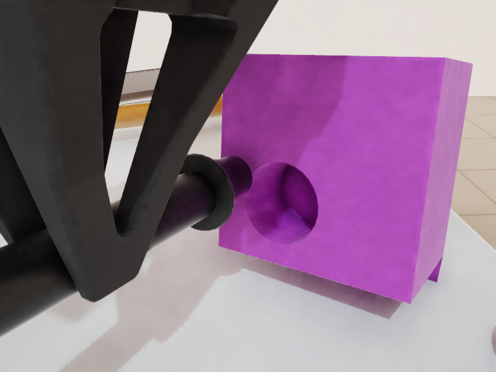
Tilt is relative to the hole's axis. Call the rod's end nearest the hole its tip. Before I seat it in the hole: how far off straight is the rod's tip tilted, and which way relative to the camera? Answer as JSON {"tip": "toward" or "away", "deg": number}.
{"tip": "away", "deg": 3.4}

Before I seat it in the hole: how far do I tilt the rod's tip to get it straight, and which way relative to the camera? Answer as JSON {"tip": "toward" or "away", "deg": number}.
{"tip": "toward", "deg": 3.4}

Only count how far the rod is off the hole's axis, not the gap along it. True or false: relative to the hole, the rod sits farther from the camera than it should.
True

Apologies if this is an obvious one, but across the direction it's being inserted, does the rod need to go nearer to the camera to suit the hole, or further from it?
nearer

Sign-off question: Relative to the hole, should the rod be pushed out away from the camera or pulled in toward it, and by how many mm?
In toward the camera, 6 mm

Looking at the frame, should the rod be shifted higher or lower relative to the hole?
Lower

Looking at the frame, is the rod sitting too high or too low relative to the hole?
Too high

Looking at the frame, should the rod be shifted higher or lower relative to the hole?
Lower

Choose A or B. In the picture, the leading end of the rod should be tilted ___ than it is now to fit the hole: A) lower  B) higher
A

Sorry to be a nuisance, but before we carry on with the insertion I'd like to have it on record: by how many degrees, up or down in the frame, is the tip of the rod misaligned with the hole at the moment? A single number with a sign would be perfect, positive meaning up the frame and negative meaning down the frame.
+6.0°
